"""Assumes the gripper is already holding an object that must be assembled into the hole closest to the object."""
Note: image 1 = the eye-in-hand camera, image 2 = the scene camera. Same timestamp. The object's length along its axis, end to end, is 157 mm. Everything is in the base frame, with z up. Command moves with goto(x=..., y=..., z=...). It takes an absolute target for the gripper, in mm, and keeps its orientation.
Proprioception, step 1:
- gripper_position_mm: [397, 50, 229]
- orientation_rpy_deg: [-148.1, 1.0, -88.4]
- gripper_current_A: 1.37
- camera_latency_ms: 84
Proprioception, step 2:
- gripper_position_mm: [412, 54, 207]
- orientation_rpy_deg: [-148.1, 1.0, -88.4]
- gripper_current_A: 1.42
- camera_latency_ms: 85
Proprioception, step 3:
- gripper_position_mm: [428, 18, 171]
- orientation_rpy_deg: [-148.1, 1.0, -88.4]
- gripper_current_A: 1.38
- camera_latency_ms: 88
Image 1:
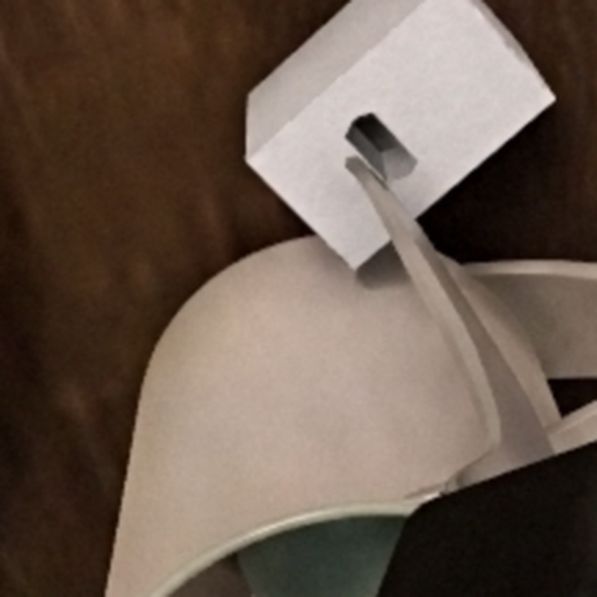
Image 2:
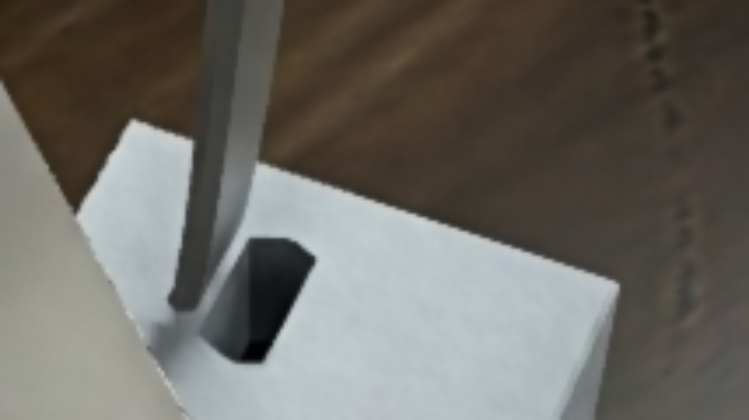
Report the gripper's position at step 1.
[397, 50, 229]
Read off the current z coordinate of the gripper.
171 mm
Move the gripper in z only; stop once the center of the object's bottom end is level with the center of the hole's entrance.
goto(x=428, y=18, z=168)
